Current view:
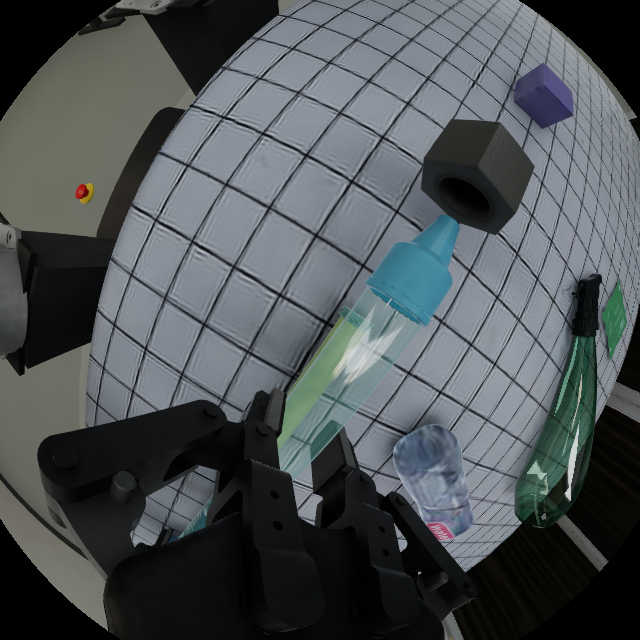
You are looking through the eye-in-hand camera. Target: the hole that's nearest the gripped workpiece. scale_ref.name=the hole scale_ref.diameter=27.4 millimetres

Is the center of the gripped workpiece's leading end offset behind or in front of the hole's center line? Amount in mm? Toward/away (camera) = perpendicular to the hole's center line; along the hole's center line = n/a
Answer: 1.9 mm behind

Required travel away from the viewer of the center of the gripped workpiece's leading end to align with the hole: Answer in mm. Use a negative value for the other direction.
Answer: -1.9
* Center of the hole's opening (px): (463, 198)
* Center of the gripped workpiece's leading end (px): (450, 221)
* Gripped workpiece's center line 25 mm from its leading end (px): (423, 263)
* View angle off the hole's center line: 57°
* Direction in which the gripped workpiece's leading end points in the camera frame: [0.57, -0.81, -0.12]
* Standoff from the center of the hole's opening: 14.4 mm
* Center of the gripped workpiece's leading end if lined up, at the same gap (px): (451, 220)
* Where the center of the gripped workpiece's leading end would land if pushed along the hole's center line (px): (462, 200)
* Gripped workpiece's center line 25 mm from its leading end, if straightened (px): (423, 264)
